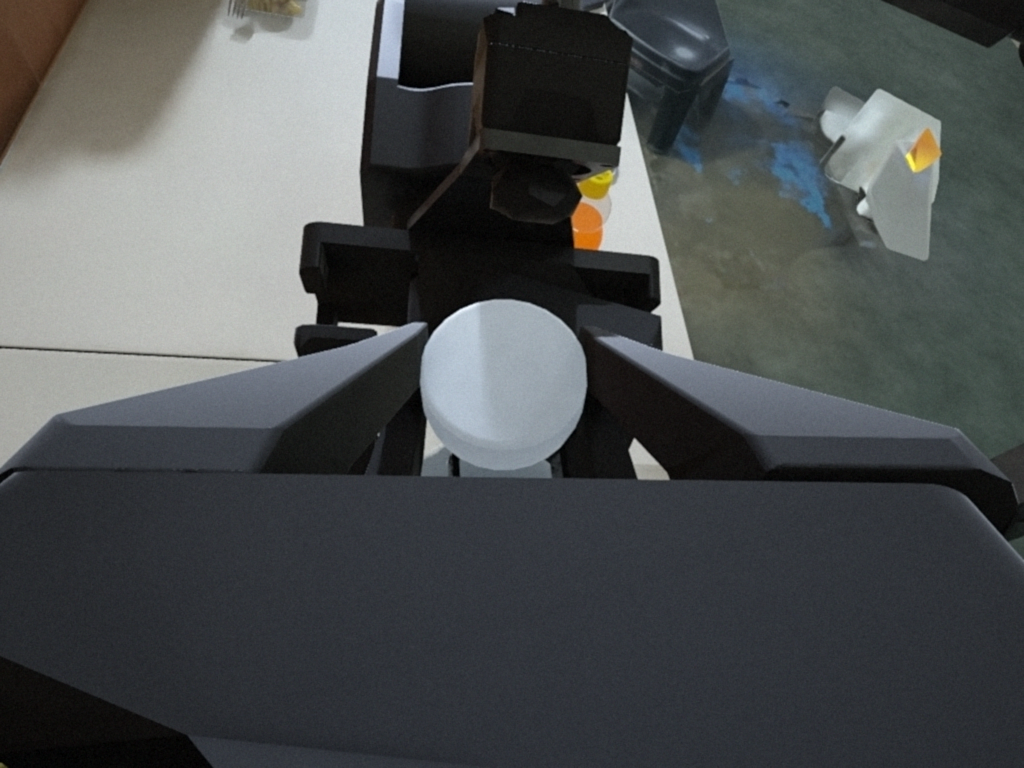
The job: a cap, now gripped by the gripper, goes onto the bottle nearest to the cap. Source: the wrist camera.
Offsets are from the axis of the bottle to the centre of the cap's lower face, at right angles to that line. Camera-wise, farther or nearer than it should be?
Farther
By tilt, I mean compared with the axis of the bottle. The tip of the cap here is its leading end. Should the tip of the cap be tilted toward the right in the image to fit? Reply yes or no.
no
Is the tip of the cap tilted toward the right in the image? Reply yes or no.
yes
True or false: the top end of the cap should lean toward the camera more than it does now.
False
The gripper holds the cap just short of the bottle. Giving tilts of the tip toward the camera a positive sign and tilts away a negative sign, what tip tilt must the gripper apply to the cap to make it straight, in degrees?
+9°
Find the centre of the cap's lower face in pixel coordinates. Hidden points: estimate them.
(502, 396)
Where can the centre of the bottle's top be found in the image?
(511, 468)
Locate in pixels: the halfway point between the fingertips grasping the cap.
(503, 354)
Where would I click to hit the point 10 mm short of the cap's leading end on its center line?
(504, 372)
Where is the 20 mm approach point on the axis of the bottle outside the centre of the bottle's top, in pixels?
(533, 421)
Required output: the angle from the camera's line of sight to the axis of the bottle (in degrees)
26°
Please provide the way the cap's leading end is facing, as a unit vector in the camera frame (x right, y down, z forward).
[-0.04, 0.43, 0.90]
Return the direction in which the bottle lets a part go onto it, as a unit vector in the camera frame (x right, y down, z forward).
[-0.19, 0.51, 0.84]
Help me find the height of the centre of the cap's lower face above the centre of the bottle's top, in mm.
10 mm
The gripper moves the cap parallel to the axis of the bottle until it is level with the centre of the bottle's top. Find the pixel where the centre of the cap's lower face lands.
(493, 420)
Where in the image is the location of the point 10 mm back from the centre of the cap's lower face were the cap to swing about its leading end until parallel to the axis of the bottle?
(512, 368)
